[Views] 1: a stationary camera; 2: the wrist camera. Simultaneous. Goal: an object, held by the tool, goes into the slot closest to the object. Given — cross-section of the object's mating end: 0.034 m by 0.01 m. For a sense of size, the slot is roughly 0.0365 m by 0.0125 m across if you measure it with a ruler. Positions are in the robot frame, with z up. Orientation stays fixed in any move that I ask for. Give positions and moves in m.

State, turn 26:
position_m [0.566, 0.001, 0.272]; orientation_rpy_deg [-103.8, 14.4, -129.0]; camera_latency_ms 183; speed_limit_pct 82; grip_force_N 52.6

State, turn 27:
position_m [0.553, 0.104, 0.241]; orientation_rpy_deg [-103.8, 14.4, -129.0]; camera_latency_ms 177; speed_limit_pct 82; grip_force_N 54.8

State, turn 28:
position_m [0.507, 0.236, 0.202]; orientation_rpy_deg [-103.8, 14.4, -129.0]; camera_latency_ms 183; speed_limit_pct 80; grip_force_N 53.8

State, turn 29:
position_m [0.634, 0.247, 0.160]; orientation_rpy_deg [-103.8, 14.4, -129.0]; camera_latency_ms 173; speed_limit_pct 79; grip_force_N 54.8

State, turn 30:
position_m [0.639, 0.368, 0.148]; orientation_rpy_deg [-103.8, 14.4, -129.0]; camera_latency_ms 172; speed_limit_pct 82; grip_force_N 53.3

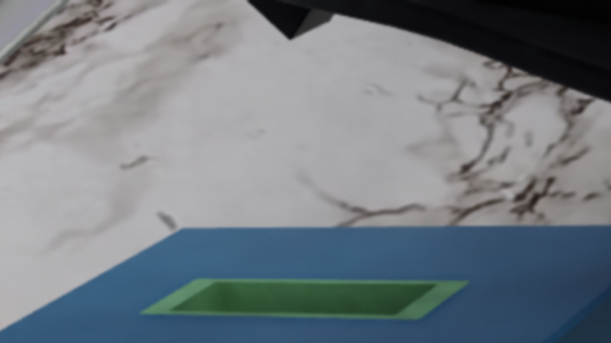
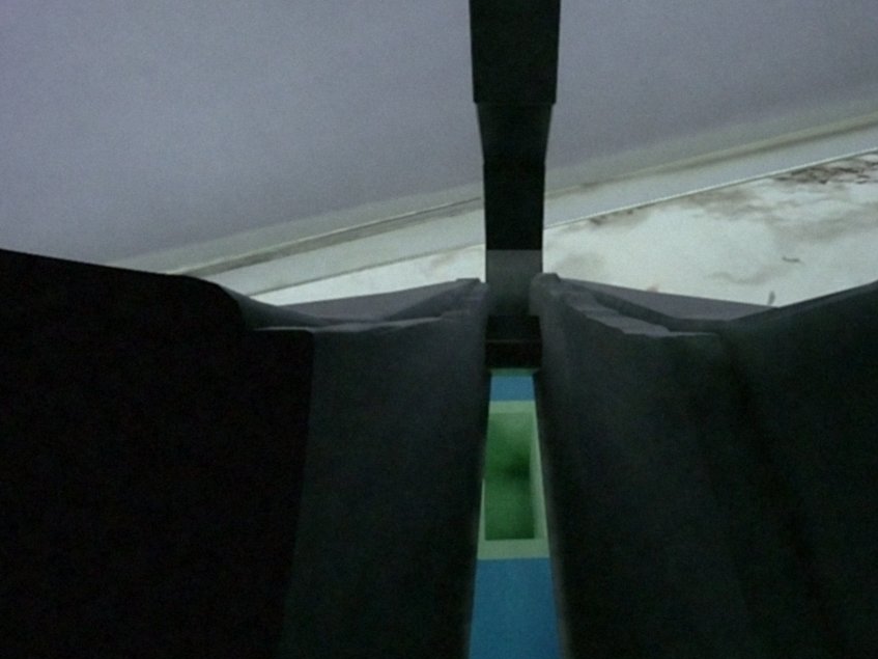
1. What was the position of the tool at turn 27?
[0.553, 0.104, 0.241]
